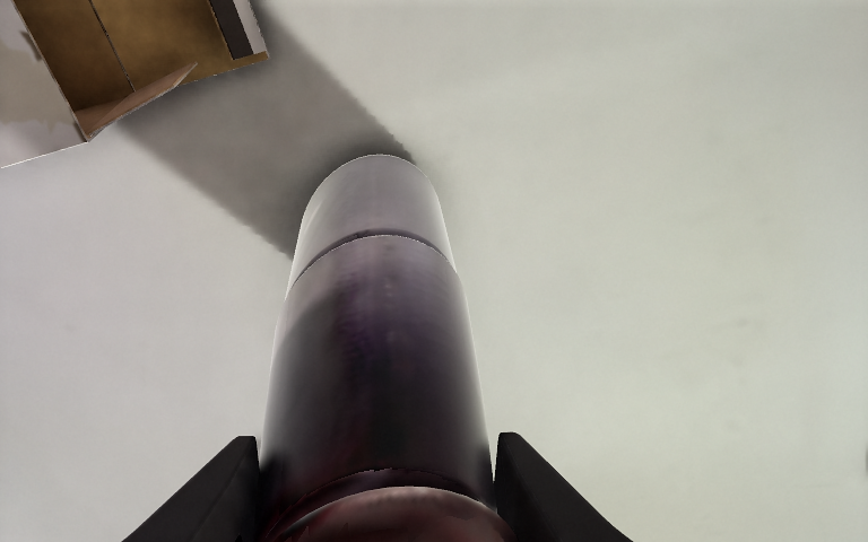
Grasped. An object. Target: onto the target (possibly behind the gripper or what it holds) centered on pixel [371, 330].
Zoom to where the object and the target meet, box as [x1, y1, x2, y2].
[150, 32, 660, 542]
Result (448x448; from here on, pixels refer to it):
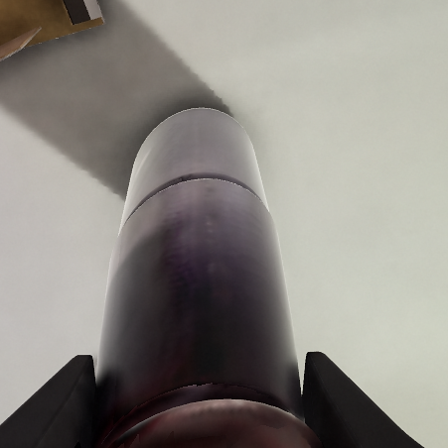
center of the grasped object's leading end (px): x=194, y=268
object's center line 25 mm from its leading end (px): x=195, y=337
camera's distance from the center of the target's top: 15.6 cm
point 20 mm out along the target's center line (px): x=194, y=312
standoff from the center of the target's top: 5 mm
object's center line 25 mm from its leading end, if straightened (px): x=194, y=336
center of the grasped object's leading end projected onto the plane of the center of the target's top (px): x=194, y=256
